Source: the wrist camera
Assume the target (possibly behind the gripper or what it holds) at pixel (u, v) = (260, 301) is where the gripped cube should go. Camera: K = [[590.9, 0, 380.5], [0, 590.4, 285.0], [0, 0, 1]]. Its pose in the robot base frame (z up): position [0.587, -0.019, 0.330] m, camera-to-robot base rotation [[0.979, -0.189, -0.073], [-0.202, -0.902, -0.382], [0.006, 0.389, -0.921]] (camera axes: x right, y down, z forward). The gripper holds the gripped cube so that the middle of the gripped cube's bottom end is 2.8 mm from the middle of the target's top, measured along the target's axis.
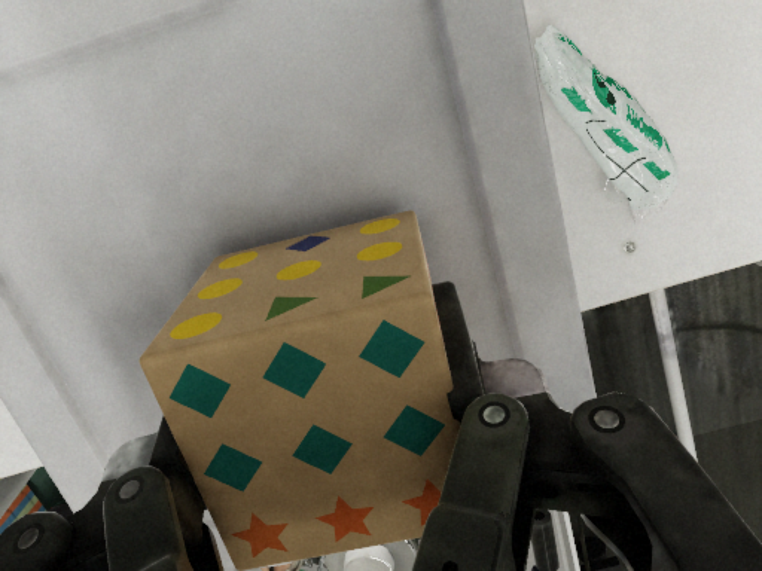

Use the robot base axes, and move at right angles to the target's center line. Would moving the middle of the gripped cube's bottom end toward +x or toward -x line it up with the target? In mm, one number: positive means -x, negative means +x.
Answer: 21.9
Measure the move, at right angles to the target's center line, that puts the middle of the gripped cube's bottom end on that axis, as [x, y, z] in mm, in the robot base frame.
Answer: [-21.9, 10.4, 0.0]
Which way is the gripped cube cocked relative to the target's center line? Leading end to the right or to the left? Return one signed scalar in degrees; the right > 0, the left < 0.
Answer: 0
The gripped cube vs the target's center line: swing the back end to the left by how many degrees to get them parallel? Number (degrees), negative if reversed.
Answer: 0
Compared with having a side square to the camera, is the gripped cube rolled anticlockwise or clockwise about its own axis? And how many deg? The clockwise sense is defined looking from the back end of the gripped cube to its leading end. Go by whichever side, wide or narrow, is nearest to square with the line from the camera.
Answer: anticlockwise, 23°
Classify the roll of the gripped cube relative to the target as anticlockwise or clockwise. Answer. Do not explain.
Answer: clockwise
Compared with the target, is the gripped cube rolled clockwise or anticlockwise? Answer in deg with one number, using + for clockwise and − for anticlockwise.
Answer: 2
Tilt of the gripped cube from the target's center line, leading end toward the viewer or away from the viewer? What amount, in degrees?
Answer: 0°
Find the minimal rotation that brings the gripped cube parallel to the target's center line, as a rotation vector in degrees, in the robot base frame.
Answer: [0, 0, 0]
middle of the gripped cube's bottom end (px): (340,323)
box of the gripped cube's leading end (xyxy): [213, 207, 455, 422]
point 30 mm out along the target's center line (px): (238,351)
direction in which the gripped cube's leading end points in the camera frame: [0.00, -0.39, 0.92]
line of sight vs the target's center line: 27°
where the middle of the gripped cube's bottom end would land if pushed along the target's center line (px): (340,319)
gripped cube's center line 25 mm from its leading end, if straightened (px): (334,367)
